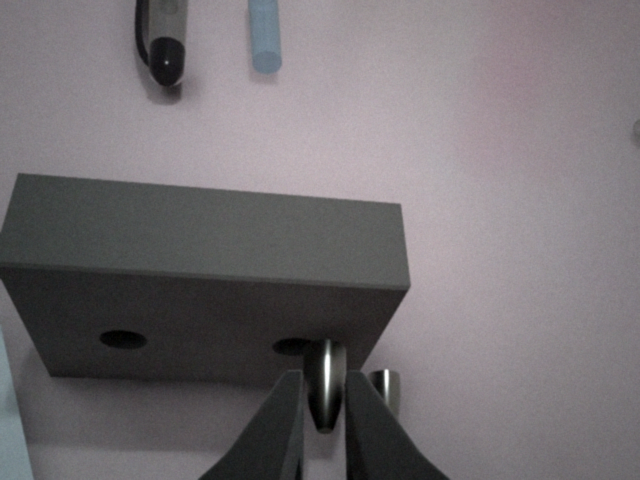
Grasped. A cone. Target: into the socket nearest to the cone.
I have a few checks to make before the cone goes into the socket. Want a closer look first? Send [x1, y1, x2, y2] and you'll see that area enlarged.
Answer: [230, 320, 390, 480]
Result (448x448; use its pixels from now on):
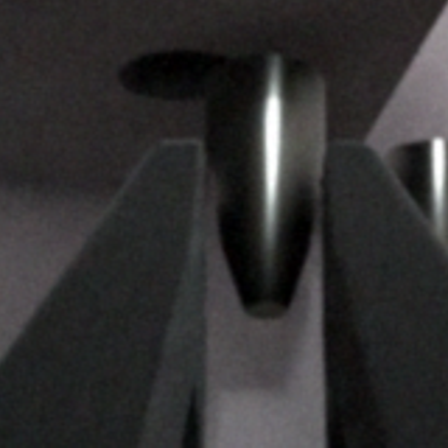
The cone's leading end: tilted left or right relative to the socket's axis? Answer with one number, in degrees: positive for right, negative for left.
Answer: 1
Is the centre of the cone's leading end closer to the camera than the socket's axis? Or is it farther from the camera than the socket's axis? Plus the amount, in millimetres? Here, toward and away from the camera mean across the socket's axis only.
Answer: 4 mm closer
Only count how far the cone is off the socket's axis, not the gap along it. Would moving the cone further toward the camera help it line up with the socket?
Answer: No
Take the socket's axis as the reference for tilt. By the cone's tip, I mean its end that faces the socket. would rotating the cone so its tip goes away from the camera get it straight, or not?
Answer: no
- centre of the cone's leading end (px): (264, 79)
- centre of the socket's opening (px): (180, 76)
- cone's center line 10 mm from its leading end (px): (265, 219)
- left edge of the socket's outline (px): (117, 77)
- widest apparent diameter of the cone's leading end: 119 px
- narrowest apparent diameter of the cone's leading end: 56 px
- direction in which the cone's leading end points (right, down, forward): [-0.01, -0.79, 0.61]
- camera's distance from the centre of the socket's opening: 12.5 cm
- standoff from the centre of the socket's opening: 2 mm
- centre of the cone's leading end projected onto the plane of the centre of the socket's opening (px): (263, 52)
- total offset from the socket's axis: 7 mm
